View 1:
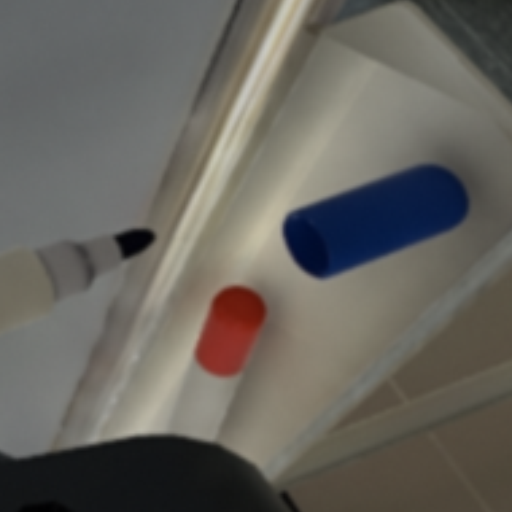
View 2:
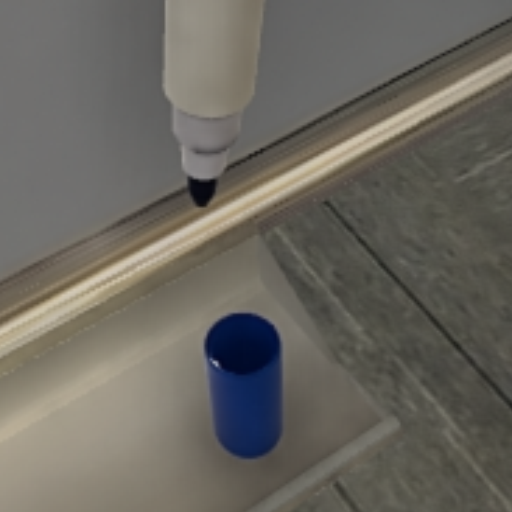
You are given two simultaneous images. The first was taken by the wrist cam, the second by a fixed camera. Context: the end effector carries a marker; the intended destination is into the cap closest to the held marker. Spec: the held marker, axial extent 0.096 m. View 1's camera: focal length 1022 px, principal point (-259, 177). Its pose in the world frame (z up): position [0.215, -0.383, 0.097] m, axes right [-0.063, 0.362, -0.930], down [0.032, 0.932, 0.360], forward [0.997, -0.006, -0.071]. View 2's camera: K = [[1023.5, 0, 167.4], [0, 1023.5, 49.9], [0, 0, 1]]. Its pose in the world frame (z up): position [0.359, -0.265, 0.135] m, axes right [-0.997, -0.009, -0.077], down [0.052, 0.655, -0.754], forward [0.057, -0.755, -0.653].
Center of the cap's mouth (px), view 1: (306, 245)
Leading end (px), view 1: (153, 234)
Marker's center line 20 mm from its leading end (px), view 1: (35, 279)
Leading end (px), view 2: (201, 204)
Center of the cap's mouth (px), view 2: (242, 343)
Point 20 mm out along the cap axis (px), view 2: (237, 252)
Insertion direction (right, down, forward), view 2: [0.08, 0.75, 0.65]
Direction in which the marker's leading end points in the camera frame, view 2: [-0.03, 0.78, 0.63]
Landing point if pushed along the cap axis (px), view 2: (208, 290)
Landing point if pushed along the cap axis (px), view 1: (266, 188)
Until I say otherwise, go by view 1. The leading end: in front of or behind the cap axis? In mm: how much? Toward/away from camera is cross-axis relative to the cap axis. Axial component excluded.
Behind, 2 mm
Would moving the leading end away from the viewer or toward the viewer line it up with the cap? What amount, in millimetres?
Toward, 2 mm
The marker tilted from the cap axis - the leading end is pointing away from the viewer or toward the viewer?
Away
